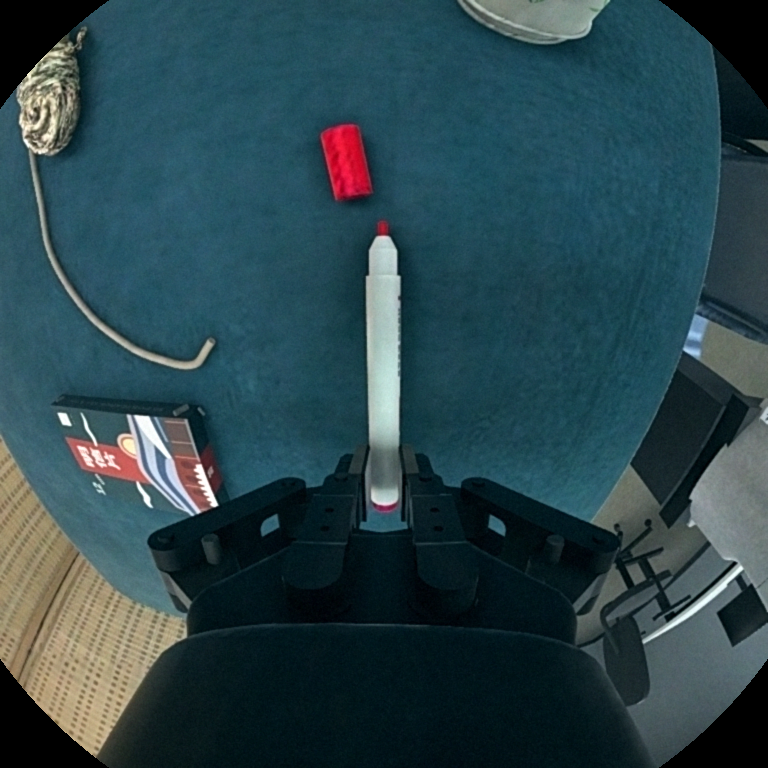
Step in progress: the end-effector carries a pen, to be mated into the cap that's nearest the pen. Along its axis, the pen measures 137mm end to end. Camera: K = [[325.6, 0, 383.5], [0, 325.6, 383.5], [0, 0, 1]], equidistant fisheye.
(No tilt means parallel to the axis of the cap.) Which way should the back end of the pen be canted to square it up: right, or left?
It should be canted right.

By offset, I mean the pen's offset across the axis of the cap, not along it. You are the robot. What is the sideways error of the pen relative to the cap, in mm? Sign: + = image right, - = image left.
+9.5 mm

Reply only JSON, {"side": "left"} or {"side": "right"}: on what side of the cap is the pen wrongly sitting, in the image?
{"side": "right"}

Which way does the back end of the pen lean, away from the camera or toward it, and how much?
Toward the camera, 15 degrees.
